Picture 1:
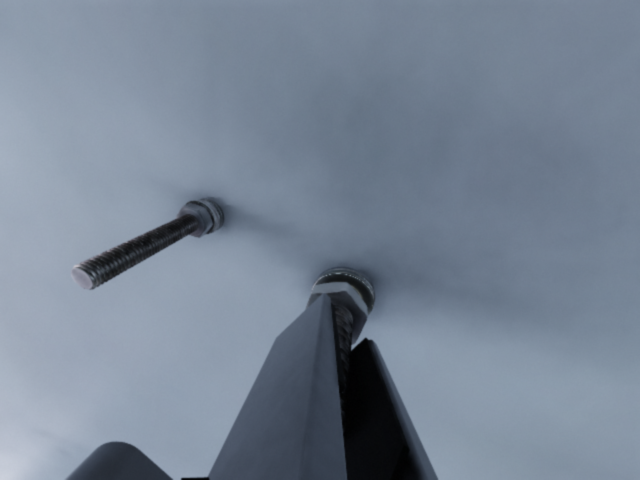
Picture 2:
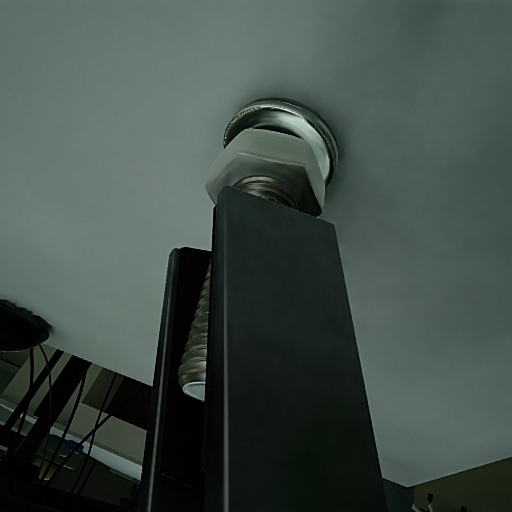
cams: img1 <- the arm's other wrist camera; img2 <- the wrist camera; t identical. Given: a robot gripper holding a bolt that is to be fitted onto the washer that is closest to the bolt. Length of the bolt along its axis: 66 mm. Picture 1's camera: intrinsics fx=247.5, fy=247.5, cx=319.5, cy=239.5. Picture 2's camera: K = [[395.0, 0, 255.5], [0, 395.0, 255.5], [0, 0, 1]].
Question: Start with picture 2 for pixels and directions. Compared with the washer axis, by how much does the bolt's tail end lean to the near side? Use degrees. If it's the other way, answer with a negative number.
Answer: 3.4

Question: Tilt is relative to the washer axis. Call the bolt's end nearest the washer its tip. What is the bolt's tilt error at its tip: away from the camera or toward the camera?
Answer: The tip is off by 3.4° away from the camera.

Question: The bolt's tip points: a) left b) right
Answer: a

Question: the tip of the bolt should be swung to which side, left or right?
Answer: right

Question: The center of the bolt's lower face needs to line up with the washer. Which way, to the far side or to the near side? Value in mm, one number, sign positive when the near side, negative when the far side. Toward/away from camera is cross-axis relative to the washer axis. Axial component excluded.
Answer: -2

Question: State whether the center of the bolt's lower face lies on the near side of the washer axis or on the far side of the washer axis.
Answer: near side
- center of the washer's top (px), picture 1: (341, 299)
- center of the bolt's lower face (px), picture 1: (335, 307)
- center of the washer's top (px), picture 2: (276, 159)
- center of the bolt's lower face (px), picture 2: (269, 172)
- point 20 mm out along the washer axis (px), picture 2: (254, 203)
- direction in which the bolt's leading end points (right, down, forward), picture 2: [0.17, -0.79, 0.58]
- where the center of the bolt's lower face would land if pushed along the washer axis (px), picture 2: (278, 154)
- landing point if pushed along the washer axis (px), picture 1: (337, 297)

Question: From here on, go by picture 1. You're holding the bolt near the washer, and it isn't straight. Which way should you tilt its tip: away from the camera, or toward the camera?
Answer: toward

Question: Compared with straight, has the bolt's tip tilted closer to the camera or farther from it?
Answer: Farther from the camera.
